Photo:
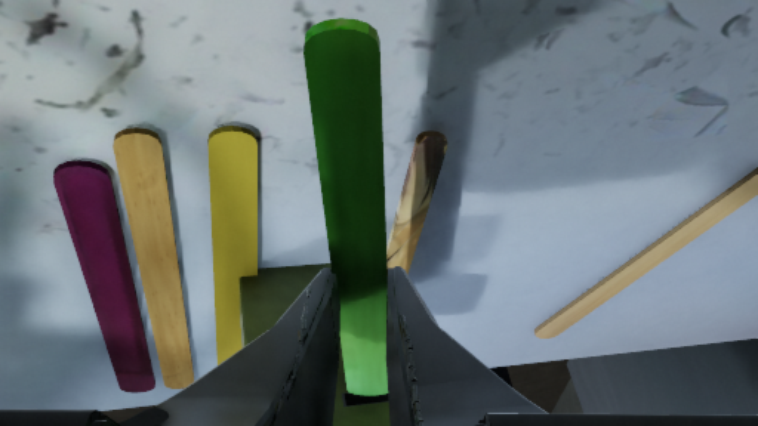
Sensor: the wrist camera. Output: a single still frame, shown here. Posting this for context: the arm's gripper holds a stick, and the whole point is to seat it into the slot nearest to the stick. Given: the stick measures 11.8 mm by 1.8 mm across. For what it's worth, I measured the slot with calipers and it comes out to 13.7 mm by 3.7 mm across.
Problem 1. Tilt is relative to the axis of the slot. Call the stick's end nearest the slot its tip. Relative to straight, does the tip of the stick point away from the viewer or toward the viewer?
away
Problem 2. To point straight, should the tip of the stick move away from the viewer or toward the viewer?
toward
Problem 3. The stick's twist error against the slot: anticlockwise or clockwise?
The twist error is clockwise.
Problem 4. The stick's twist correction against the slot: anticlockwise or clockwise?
The twist correction is anticlockwise.
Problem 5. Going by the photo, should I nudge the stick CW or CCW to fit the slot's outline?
Nudge it 10° CCW.
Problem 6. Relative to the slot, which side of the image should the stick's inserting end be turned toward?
Left
